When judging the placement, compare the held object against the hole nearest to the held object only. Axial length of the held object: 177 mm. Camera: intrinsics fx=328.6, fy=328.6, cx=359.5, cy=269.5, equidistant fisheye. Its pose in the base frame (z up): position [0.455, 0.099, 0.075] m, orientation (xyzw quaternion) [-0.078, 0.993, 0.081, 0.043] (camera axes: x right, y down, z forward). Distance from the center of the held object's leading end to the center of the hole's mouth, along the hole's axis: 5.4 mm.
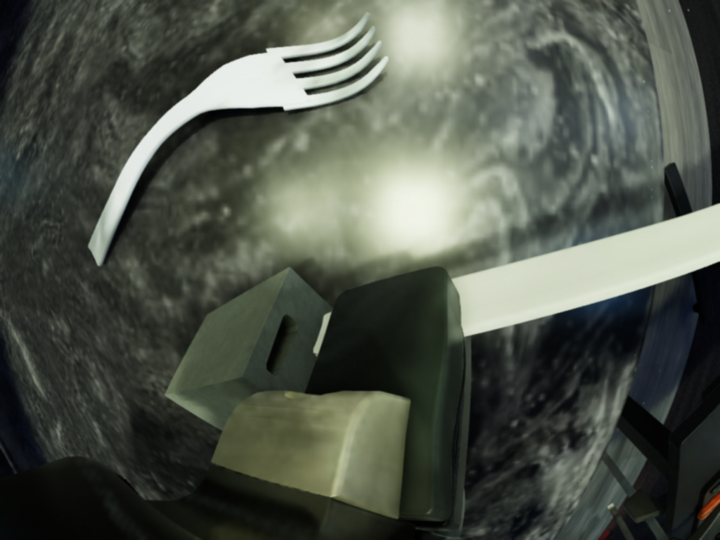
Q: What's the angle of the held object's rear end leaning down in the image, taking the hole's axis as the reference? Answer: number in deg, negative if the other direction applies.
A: 7
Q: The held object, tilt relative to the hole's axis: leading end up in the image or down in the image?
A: up
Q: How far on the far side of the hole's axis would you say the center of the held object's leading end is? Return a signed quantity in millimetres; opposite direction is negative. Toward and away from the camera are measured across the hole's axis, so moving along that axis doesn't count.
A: 6.2
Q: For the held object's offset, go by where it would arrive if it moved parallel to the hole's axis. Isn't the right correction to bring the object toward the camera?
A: Yes
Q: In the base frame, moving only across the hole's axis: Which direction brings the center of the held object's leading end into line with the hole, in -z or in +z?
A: +z
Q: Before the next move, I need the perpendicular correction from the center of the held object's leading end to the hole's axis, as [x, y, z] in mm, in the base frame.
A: [3.1, -0.8, 5.3]
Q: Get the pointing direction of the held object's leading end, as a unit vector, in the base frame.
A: [0.83, 0.45, -0.33]
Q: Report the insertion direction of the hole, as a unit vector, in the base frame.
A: [0.75, 0.56, -0.36]
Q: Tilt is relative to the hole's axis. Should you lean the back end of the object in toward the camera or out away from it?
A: toward
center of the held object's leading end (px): (323, 336)
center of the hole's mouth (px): (283, 345)
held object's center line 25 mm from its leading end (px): (442, 312)
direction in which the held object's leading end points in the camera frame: [-0.85, 0.25, 0.46]
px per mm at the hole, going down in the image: 5.0
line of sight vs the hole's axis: 43°
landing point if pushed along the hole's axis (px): (304, 342)
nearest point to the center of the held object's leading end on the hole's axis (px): (301, 338)
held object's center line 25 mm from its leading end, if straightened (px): (434, 296)
